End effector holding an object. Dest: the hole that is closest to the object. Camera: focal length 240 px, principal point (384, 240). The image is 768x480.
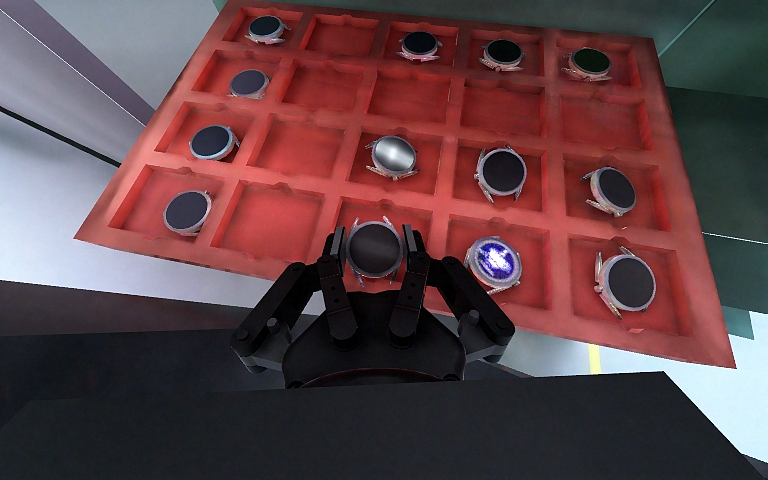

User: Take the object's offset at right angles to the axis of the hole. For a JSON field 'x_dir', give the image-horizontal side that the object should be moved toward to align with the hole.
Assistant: right

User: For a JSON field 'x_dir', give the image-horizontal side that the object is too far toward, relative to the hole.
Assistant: left

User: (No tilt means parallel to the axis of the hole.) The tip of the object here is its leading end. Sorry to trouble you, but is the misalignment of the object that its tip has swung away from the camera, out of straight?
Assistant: Yes

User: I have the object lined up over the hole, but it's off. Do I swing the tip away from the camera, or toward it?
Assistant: Toward the camera.

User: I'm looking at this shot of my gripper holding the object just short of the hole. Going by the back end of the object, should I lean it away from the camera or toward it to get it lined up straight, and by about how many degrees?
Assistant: Away from the camera, 6.5°

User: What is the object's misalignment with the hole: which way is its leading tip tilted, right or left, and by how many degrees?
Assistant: Left, 6.2 degrees

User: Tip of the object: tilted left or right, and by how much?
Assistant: Left by 6.2°

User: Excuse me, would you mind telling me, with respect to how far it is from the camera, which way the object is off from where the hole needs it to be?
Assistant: Too near the camera

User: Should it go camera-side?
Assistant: No.
